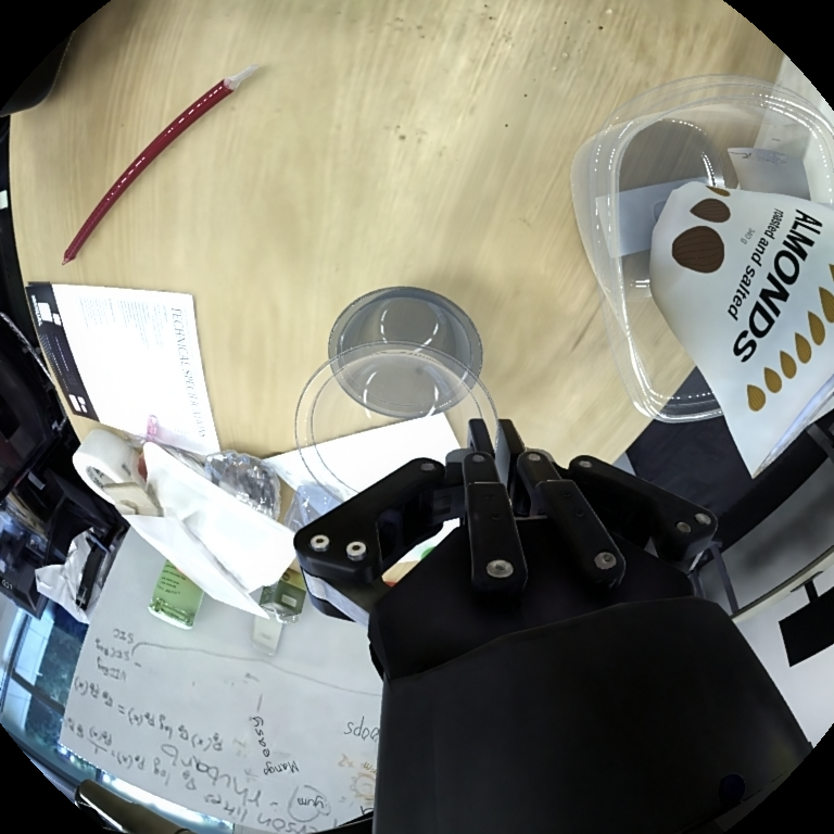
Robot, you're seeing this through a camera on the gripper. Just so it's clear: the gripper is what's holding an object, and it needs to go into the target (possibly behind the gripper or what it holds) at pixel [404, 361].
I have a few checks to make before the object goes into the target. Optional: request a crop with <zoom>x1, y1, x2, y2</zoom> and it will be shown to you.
<zoom>270, 260, 530, 520</zoom>
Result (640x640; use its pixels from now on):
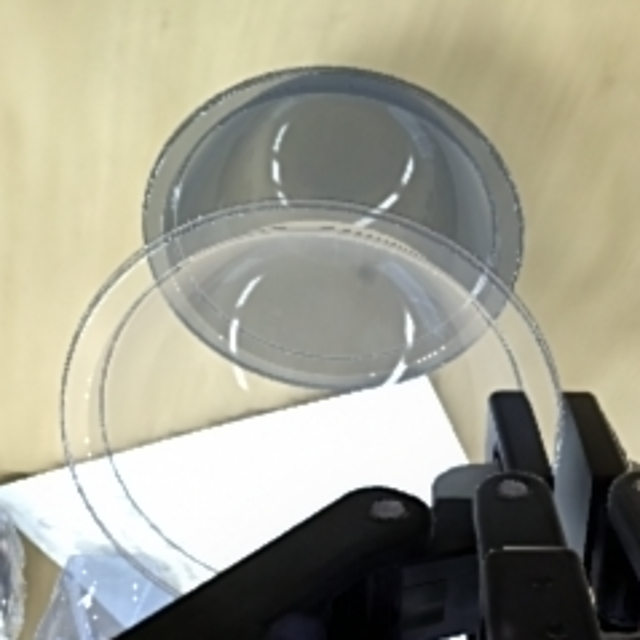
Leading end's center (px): (324, 335)
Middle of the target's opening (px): (329, 250)
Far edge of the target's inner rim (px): (311, 375)
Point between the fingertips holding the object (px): (531, 434)
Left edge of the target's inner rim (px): (162, 228)
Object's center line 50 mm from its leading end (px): (308, 443)
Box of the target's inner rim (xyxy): [162, 95, 499, 376]
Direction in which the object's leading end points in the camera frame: [0.03, -0.47, 0.88]
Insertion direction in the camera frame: [0.05, -0.67, 0.74]
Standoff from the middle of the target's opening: 19 mm
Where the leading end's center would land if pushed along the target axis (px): (330, 288)
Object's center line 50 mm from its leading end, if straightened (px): (303, 491)

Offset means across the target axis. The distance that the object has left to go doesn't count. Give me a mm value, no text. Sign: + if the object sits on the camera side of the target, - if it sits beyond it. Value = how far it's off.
-12

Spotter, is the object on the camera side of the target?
No

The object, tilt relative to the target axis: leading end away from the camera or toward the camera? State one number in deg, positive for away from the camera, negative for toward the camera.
+15

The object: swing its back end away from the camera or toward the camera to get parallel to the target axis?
Away
